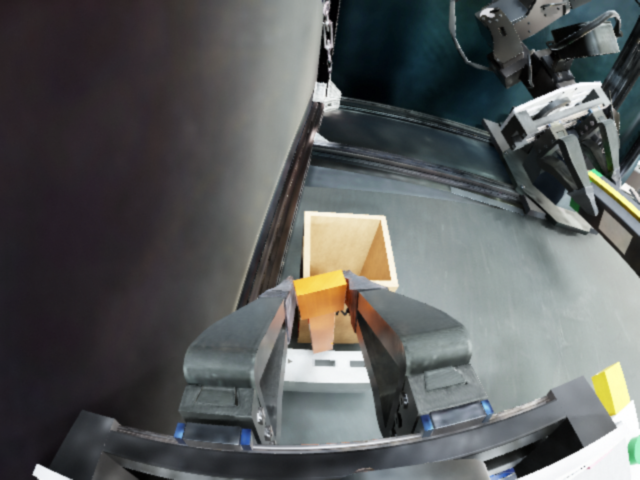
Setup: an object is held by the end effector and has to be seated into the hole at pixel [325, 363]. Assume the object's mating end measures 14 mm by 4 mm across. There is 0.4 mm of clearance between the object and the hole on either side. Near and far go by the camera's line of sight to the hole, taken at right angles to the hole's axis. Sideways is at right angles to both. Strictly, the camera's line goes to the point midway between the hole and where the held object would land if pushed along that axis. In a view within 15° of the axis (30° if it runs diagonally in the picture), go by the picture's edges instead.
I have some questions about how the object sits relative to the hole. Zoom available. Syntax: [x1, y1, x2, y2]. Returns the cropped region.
[290, 300, 390, 400]
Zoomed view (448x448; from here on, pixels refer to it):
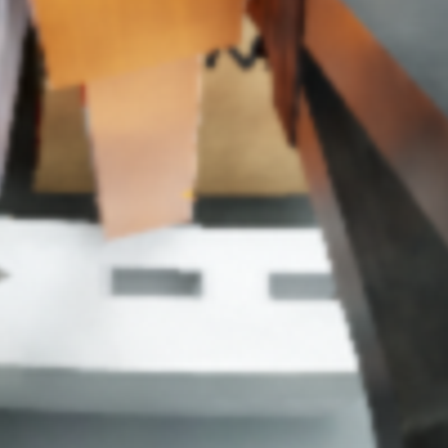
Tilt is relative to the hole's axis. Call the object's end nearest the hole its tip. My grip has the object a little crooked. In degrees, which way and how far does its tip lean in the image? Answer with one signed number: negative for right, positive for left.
-6°
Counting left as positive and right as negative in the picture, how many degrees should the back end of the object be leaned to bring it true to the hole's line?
-6°
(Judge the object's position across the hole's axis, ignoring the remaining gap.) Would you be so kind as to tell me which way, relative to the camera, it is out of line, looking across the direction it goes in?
Away from the camera
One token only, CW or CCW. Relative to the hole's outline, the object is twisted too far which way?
CCW
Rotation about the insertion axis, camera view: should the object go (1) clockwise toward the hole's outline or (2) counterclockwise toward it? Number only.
1
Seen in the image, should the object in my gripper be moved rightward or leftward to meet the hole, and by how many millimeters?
Rightward, 5.4 mm
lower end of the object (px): (146, 220)
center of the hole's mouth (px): (157, 283)
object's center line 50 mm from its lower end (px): (140, 99)
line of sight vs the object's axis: 18°
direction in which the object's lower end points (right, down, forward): [0.02, 0.62, 0.78]
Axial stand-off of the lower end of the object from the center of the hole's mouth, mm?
Unclear from this far: roughly 0 to 9 mm. A closer look would settle it.
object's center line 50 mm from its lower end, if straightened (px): (187, 105)
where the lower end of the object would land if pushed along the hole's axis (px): (143, 226)
